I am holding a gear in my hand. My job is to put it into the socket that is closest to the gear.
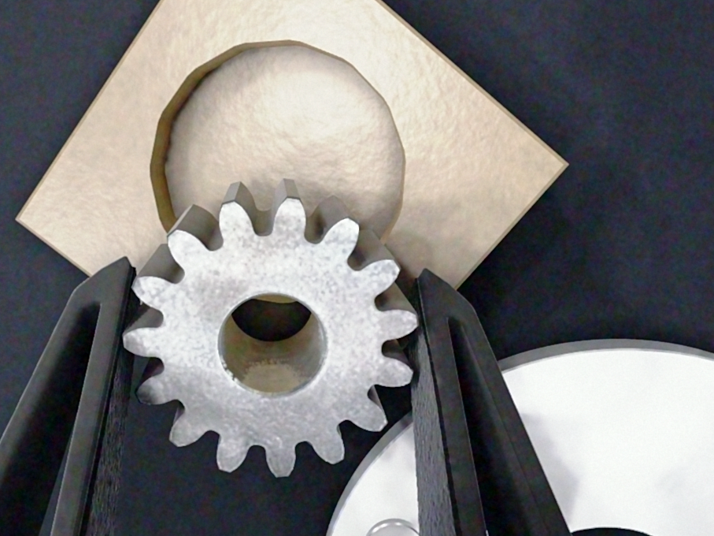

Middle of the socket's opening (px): [276, 177]
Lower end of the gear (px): [271, 300]
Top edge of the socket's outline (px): [274, 38]
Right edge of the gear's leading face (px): [391, 298]
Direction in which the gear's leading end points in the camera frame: [-0.05, -0.30, 0.95]
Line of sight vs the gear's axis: 15°

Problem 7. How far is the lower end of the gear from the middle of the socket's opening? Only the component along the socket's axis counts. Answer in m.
Hard to tell from nearly end-on: probably 0.001 to 0.015 m. A look from the side would help.
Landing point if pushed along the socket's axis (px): [274, 294]

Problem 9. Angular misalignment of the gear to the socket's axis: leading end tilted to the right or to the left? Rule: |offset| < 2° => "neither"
Left

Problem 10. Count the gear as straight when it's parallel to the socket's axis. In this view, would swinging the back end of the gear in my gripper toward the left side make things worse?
No

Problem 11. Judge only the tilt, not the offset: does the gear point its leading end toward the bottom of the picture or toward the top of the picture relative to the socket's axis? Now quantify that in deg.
1° up

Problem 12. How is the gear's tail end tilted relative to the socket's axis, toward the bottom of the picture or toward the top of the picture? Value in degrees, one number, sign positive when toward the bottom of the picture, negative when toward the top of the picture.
1

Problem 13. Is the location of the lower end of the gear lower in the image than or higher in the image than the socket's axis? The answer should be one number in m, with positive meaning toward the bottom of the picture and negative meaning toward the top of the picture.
0.021

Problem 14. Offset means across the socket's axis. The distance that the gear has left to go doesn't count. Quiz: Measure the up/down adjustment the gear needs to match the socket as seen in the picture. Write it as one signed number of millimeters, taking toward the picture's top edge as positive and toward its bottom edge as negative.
+21 mm
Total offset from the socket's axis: 0.021 m
